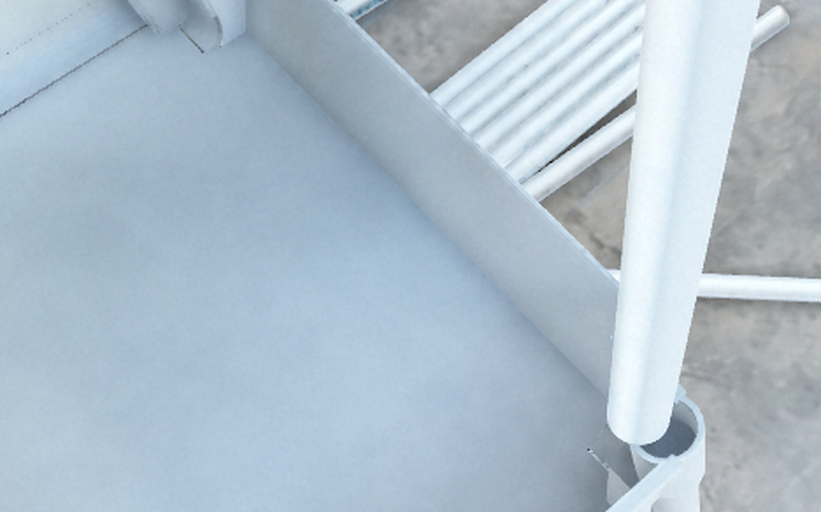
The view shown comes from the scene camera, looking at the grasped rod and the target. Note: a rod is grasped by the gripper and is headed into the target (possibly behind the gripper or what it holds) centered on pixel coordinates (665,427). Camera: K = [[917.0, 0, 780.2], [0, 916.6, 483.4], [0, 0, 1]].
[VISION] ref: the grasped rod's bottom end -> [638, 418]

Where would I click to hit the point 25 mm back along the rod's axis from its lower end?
[647, 357]

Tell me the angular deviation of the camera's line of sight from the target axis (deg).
19 degrees

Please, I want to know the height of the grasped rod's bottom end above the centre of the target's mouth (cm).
0.4 cm

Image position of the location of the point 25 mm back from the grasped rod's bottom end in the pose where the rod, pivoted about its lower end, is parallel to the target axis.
[629, 377]

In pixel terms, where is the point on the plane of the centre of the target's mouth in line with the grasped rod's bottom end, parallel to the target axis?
[639, 423]

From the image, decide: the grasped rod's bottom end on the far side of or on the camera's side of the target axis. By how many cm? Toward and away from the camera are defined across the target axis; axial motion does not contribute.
far side, 0.2 cm

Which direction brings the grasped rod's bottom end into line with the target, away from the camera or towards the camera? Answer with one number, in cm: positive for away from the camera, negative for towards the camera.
-0.2

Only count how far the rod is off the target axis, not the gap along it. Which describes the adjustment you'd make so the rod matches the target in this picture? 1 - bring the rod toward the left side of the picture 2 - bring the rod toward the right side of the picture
2

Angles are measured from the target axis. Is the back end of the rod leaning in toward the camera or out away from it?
away

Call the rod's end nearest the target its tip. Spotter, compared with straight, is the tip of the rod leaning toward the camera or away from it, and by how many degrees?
Toward the camera, 9°
